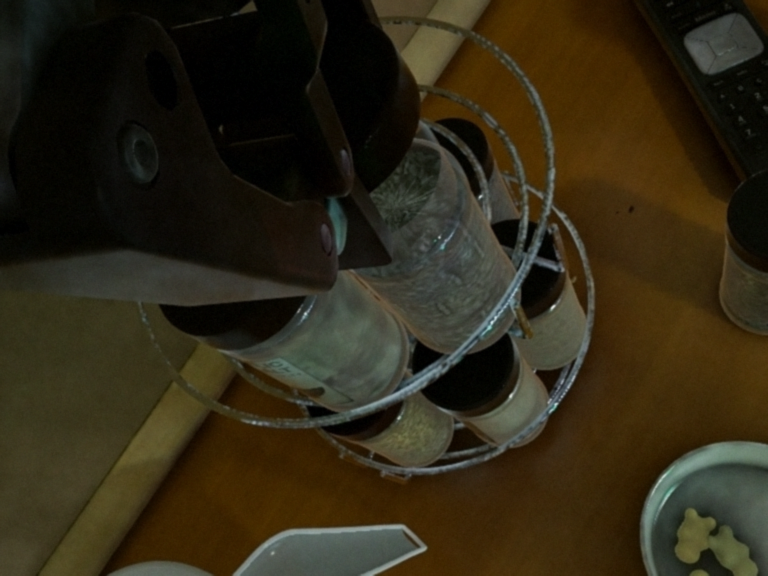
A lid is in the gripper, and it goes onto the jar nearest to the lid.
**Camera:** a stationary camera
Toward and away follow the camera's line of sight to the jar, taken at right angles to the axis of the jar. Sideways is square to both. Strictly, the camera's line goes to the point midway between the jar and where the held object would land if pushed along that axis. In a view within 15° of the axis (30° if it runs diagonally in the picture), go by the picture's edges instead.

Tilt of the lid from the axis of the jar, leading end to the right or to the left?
right
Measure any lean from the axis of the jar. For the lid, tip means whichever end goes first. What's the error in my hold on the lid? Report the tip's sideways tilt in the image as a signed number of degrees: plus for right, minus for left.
2.5°
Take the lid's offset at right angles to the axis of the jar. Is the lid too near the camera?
Yes
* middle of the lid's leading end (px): (332, 129)
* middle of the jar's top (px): (389, 202)
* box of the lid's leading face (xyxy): [252, 50, 421, 216]
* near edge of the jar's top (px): (429, 255)
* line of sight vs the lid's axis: 45.9°
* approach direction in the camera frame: [0.38, 0.38, 0.84]
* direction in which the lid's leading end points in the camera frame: [0.42, 0.36, 0.83]
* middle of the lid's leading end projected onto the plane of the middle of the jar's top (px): (389, 205)
